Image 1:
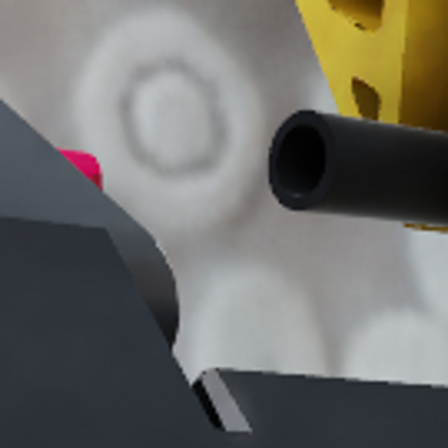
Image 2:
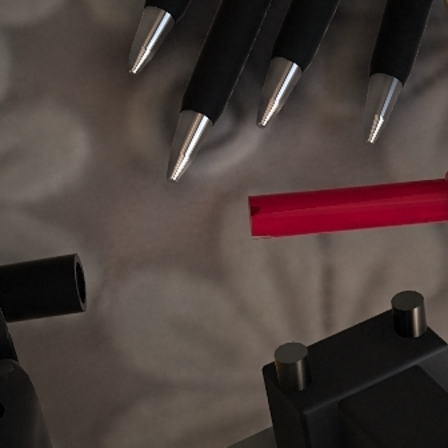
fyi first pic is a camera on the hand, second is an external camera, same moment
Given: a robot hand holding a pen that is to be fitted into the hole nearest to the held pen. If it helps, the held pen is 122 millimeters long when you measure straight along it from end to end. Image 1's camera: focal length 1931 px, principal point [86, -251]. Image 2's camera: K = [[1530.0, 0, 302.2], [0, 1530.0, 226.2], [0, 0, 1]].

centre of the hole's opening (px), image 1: [300, 159]
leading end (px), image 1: [81, 193]
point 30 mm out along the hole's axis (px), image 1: [72, 128]
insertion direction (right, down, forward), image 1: [0.80, 0.22, 0.56]
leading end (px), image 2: [249, 217]
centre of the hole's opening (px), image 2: [80, 283]
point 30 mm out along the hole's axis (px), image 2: [253, 256]
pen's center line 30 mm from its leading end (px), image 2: [422, 202]
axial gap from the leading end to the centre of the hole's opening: 30.4 mm
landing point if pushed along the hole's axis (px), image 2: [75, 244]
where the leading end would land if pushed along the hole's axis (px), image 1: [317, 220]
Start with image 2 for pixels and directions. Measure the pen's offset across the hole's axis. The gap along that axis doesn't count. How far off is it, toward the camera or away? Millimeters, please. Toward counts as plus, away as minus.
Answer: -0.7 mm
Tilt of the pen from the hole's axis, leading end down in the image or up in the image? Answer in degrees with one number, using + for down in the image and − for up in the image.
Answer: -4
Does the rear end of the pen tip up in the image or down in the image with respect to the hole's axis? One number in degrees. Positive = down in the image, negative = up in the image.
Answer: 4
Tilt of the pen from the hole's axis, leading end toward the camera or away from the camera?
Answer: toward
